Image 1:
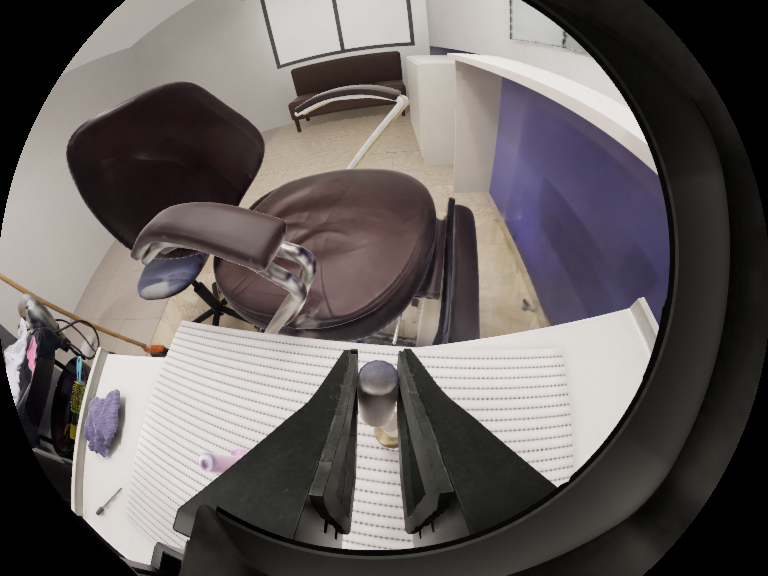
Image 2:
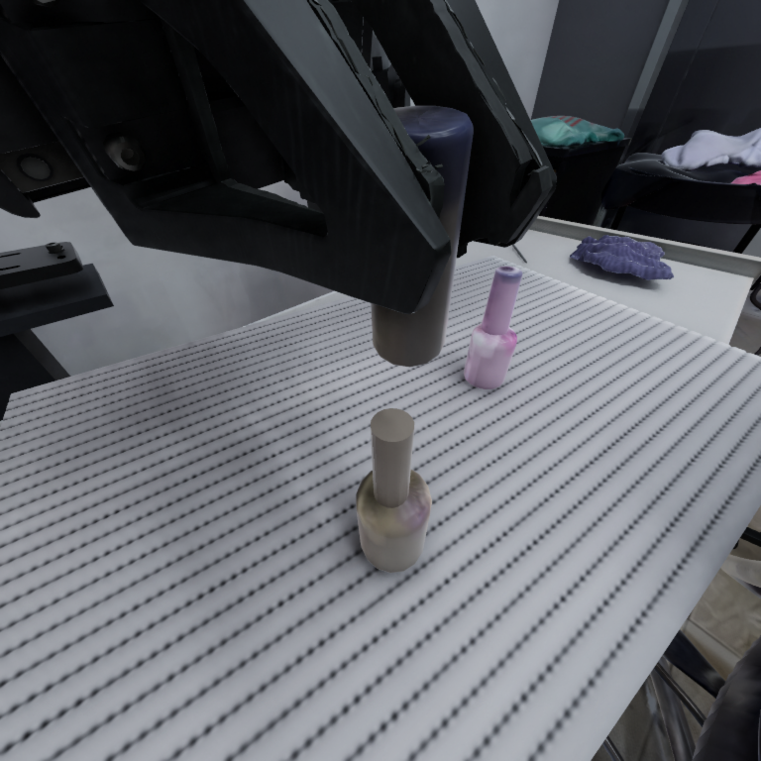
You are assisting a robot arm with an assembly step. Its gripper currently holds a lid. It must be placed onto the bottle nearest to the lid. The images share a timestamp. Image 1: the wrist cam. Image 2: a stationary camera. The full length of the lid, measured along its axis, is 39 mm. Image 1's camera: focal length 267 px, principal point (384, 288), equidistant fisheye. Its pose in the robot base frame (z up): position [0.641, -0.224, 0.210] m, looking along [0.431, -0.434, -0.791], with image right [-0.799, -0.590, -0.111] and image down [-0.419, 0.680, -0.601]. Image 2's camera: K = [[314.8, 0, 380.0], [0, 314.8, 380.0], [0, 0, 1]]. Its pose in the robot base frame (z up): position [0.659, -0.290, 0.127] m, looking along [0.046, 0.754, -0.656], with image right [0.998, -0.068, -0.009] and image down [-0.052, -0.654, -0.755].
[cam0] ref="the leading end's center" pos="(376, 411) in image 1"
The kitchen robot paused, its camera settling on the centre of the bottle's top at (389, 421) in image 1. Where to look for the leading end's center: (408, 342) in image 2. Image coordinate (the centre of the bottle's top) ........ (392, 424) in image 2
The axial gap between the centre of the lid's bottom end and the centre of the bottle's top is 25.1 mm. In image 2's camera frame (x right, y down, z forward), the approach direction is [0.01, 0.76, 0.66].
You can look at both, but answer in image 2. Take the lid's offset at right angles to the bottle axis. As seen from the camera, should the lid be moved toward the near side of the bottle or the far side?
near
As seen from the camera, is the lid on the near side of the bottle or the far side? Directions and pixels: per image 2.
far
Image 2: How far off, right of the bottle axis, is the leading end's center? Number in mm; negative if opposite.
3
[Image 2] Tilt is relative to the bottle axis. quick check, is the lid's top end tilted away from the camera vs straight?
no
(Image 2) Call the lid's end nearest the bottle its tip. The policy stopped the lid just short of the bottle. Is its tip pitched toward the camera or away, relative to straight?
Its tip is pitched away from the camera.
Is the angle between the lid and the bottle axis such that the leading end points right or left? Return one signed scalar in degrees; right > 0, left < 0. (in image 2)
1
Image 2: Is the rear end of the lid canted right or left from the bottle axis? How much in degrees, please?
Left, 1°
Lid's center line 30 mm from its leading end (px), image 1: (377, 386)
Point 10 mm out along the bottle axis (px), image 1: (387, 418)
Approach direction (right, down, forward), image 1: [0.11, 0.60, 0.79]
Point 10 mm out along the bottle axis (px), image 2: (393, 397)
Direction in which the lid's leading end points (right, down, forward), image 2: [0.04, 0.62, 0.79]
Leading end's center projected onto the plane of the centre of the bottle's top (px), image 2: (403, 419)
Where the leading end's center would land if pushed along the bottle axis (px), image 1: (383, 420)
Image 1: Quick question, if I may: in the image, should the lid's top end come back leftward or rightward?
It should come back 8° leftward.
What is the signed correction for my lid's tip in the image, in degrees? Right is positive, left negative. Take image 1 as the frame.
8°
